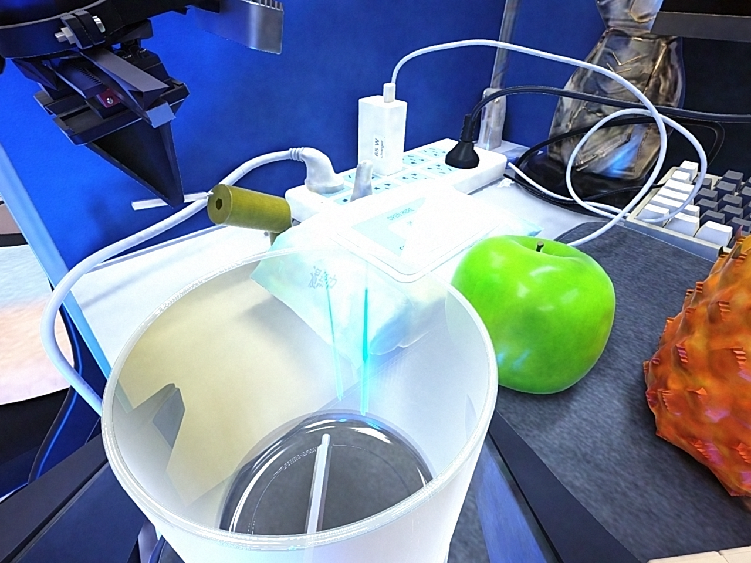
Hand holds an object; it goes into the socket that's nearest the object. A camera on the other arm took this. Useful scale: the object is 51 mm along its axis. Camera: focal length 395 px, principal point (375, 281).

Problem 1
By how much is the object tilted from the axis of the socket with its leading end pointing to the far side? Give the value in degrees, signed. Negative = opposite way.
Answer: -13
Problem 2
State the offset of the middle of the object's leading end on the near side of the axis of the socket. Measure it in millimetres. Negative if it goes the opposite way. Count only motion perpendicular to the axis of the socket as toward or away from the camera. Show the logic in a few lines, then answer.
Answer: Leading end at (212, 193), socket at (218, 204)
Gap along the axis ≈ 2.8 mm
Pushed straight in, it lands at (216, 194)
Its miss has a component of 3.8 px to the far side
Scale that way ≈ 0.84 px/mm
Offset = 3.8 / 0.84 = 4.5 mm
Answer: -4.5
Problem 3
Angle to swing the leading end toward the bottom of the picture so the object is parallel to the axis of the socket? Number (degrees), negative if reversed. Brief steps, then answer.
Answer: Leading end at (212, 193)
50 mm back along its center line: (133, 205)
If it were straight, that would be at (138, 178)
The difference has a component of 27.7 px toward the bottom of the picture
At about 1.63 px/mm, that's 27.7 / 1.63 = 17.0 mm
Its back end leans asin(17.0 / 50) = 20° that way, so its leading end points toward the top of the picture
Answer: +20
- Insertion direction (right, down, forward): [0.56, 0.00, 0.83]
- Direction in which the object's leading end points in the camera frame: [0.75, -0.28, 0.60]
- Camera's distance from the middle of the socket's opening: 30.7 cm
